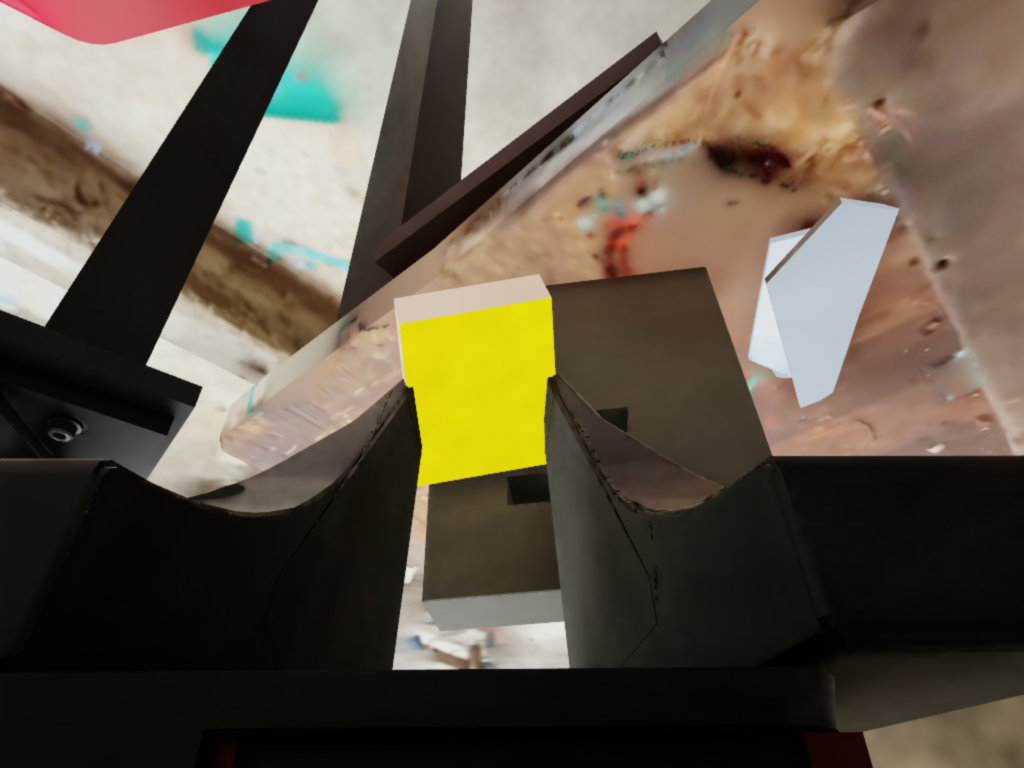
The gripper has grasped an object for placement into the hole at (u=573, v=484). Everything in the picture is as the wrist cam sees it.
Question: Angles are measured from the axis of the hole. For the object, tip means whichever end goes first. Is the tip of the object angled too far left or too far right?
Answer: Too far left
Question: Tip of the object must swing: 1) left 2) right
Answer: 2
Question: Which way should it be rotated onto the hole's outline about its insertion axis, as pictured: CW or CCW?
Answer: CW
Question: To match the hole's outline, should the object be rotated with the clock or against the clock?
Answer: with
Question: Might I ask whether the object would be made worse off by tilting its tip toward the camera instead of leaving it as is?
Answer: Yes
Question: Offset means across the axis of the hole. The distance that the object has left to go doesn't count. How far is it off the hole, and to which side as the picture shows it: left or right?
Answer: 22 mm to the left
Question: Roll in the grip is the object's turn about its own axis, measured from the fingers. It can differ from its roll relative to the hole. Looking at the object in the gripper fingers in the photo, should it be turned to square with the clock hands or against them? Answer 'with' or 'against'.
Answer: with
